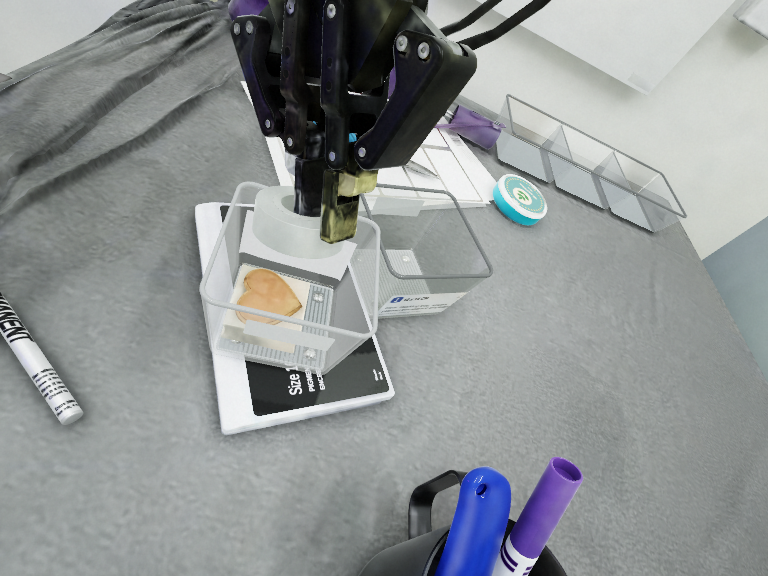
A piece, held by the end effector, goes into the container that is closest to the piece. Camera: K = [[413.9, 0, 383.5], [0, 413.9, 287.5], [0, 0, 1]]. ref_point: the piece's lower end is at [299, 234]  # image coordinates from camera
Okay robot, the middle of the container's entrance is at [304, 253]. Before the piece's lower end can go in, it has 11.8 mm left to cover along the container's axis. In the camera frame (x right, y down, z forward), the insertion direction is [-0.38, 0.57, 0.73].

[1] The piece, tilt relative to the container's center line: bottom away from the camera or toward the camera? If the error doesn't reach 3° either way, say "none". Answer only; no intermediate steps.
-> toward
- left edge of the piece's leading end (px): [253, 222]
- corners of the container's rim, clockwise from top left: [243, 180], [378, 223], [374, 336], [200, 295]
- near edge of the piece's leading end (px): [288, 255]
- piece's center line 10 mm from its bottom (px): [302, 219]
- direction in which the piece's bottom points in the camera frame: [-0.28, 0.80, 0.52]
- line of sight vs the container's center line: 43°
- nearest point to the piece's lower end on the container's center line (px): [309, 240]
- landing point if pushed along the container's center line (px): [294, 247]
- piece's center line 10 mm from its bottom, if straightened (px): [303, 223]
